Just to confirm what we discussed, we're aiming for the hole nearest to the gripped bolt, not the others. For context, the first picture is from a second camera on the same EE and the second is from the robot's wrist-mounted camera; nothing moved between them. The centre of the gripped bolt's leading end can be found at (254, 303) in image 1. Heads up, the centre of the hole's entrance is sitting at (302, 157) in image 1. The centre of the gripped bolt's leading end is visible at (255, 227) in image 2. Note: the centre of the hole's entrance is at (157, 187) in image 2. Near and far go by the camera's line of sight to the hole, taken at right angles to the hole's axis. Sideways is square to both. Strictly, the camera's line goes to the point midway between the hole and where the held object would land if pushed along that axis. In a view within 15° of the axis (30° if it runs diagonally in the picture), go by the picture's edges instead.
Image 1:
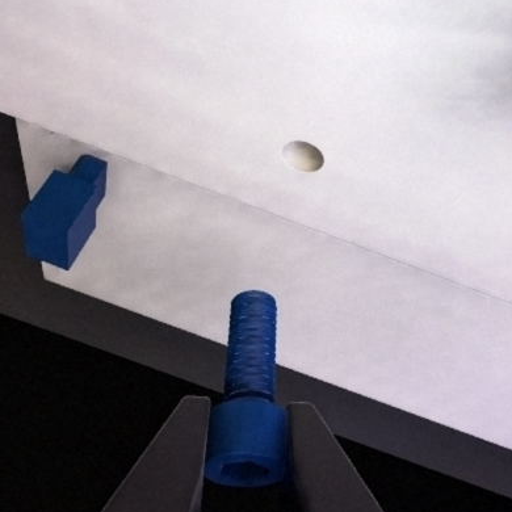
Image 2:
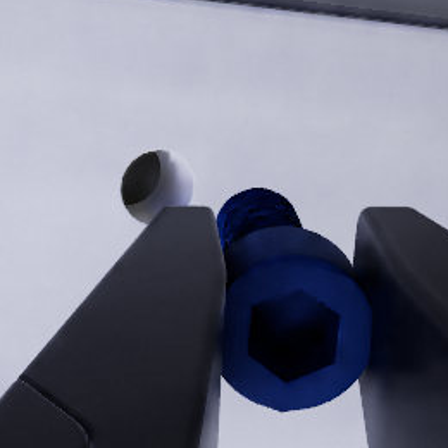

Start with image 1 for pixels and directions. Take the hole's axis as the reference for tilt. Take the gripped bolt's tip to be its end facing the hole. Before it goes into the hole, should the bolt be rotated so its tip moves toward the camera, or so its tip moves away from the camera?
It should be rotated so its tip moves toward the camera.
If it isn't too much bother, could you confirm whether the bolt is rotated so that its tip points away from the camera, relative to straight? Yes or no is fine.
Yes
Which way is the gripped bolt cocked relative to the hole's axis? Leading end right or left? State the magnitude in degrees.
left, 14 deg
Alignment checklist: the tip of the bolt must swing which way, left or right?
right
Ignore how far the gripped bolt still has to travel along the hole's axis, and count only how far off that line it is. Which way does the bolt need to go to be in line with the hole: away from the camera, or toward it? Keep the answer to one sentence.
It needs to go toward the camera.
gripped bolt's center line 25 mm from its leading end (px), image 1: (246, 447)
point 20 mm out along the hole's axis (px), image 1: (276, 229)
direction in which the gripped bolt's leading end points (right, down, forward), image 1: [-0.02, -0.71, 0.70]
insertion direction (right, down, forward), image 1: [0.25, -0.73, 0.64]
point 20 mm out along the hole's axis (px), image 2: (210, 216)
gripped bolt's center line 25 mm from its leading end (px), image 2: (287, 319)
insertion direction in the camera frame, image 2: [-0.25, -0.14, 0.96]
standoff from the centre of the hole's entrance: 35.4 mm
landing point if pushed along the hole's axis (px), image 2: (152, 173)
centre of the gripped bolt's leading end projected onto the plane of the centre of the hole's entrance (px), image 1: (304, 163)
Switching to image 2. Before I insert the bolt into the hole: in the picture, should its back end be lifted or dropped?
Lifted
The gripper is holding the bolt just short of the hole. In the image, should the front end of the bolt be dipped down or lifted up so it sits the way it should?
down
